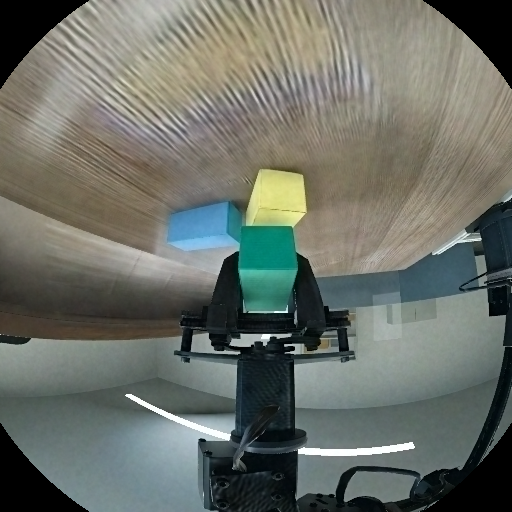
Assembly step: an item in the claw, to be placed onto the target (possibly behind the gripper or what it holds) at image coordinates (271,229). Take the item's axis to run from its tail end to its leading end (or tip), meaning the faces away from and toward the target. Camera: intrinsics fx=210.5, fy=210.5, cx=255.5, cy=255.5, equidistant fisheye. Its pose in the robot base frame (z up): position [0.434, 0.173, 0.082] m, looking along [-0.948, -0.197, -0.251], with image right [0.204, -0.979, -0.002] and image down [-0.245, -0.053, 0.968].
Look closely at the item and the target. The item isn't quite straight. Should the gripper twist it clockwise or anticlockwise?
clockwise

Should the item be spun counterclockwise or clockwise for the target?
Clockwise

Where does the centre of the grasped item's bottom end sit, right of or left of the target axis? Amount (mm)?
Left, 3.7 mm

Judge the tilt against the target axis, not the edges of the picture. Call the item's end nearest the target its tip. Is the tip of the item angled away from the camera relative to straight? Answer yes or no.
yes

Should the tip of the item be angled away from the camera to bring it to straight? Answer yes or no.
no

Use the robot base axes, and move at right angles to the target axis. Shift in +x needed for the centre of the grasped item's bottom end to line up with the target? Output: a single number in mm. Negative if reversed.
2.8

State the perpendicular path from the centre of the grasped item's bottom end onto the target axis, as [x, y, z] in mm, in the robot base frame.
[2.8, -3.1, 0.0]

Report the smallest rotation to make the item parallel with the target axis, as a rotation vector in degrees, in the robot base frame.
[5, -19, 0]

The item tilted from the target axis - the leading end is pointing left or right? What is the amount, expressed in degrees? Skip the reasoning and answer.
0°

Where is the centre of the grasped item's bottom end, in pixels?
(266,255)

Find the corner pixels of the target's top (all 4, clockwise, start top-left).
(258,207), (308,212), (279,244), (244,242)

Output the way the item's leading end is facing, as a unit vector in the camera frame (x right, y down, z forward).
[0.02, -0.82, 0.57]

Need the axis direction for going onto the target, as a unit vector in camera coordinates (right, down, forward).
[0.00, -0.97, 0.25]

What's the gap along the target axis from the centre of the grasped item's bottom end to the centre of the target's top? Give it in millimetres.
17.9 mm

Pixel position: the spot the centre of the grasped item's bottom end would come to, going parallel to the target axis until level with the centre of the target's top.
(265,230)

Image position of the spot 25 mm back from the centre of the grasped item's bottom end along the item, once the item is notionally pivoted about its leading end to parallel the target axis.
(266,293)
